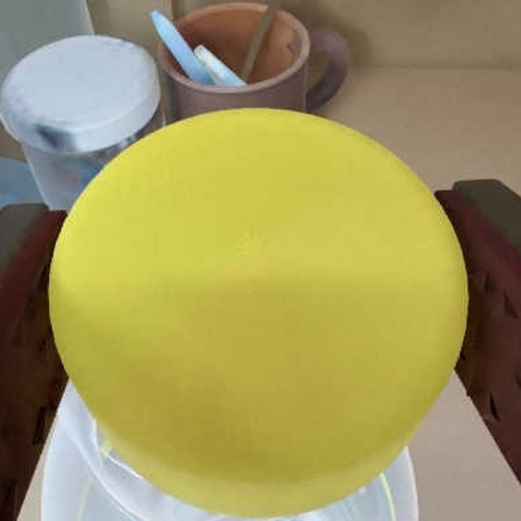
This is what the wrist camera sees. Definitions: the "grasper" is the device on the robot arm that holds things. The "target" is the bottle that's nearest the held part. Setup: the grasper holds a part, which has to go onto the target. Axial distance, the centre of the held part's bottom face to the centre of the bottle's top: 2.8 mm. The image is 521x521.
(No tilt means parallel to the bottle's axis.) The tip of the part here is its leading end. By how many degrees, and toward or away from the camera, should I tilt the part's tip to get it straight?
5.3 degrees, toward the camera.
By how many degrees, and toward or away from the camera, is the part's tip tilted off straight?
5.3 degrees, away from the camera.
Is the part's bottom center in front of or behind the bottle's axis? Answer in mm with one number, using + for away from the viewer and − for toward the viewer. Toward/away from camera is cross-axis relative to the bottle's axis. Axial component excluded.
-1
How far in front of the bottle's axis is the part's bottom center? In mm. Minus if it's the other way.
1
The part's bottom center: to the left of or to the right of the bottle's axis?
right
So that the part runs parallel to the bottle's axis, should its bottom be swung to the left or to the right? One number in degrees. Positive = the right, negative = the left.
0.7
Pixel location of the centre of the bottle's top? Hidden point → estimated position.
(201, 336)
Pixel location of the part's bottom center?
(253, 325)
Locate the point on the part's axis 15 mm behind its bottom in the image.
(253, 260)
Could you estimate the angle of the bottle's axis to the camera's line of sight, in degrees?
29.0°
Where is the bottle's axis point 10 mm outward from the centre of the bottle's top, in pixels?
(193, 291)
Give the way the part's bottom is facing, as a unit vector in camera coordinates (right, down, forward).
[0.05, 0.59, 0.81]
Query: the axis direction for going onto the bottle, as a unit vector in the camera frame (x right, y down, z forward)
[0.07, 0.66, 0.75]
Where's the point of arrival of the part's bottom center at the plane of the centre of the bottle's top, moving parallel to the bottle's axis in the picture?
(254, 337)
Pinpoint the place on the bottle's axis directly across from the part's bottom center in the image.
(199, 324)
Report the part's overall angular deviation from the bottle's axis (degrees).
5.4°
